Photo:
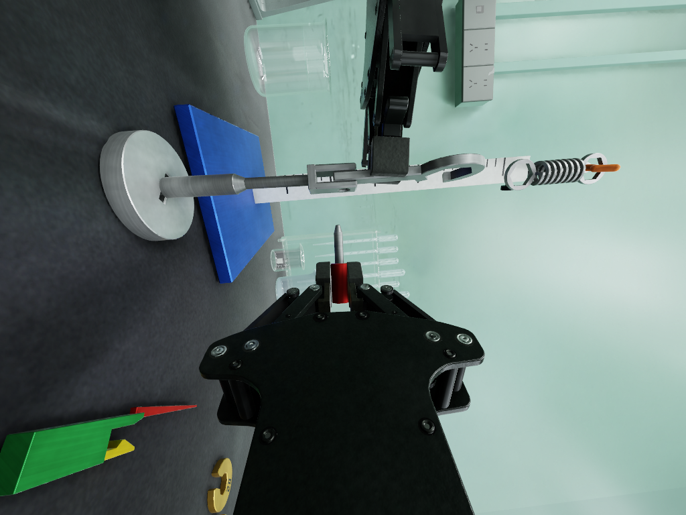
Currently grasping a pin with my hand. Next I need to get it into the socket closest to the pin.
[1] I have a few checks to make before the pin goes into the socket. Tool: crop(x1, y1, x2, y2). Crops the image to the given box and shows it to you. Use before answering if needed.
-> crop(290, 160, 410, 280)
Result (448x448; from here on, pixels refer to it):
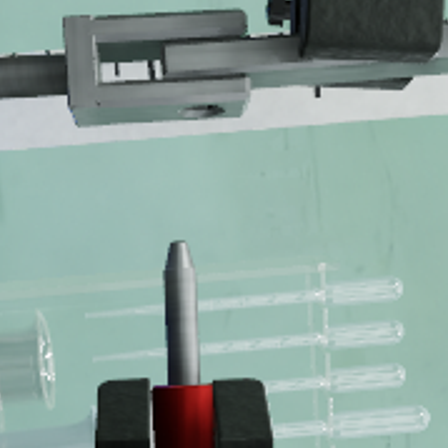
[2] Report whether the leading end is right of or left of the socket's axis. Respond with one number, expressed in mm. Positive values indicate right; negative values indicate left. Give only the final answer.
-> -4.7
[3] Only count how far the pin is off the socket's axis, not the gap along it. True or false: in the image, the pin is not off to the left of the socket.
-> False
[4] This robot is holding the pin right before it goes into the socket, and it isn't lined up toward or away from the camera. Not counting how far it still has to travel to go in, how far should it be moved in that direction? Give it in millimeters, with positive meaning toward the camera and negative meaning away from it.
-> +4.1 mm
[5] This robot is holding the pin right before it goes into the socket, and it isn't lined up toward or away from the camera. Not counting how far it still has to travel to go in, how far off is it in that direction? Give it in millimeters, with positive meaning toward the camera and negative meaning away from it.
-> -4.1 mm
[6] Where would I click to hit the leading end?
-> (178, 241)
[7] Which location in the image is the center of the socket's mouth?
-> (201, 110)
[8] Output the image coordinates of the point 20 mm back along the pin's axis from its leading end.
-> (183, 373)
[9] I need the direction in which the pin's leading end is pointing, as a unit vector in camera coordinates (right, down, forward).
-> [-0.04, -1.00, 0.00]
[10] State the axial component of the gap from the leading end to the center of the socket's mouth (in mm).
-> 18.5
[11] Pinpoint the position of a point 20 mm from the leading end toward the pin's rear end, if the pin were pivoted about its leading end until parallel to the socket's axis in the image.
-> (186, 373)
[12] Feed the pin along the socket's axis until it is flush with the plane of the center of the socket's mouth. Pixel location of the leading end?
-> (170, 119)
